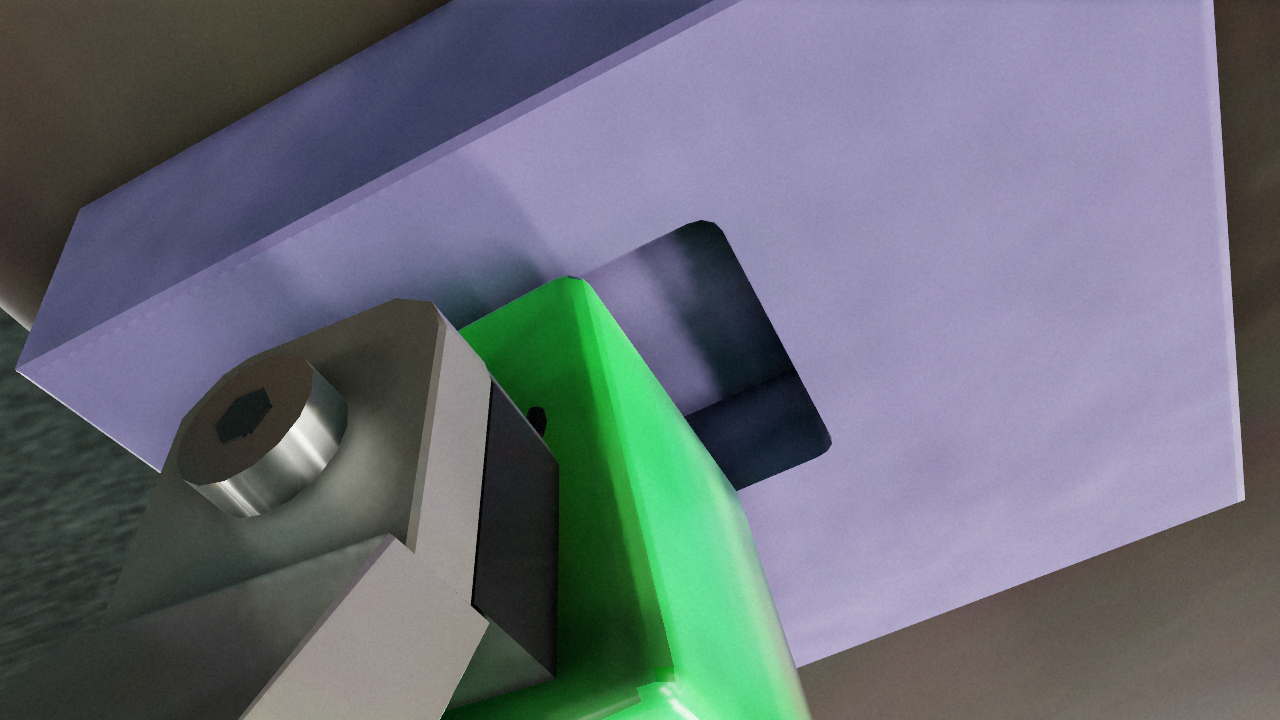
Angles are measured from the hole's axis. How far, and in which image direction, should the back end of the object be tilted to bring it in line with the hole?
1.8° to the left
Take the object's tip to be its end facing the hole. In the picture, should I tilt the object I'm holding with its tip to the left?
No
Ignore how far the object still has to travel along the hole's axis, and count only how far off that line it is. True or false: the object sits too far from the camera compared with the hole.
False
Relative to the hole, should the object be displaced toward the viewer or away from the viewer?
Away from the viewer
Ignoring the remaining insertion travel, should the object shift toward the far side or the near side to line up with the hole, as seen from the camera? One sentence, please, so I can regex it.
It should shift toward the far side.
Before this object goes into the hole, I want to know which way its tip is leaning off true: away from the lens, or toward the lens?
Away from the lens
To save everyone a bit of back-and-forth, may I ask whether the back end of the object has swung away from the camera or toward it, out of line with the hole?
Toward
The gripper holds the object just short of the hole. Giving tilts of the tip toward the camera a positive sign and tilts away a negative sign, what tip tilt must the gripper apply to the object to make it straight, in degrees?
+2.4°
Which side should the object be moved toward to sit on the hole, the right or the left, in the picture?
right
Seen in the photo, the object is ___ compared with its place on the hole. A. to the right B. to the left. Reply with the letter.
B
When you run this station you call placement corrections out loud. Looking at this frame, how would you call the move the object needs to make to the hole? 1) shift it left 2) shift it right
2
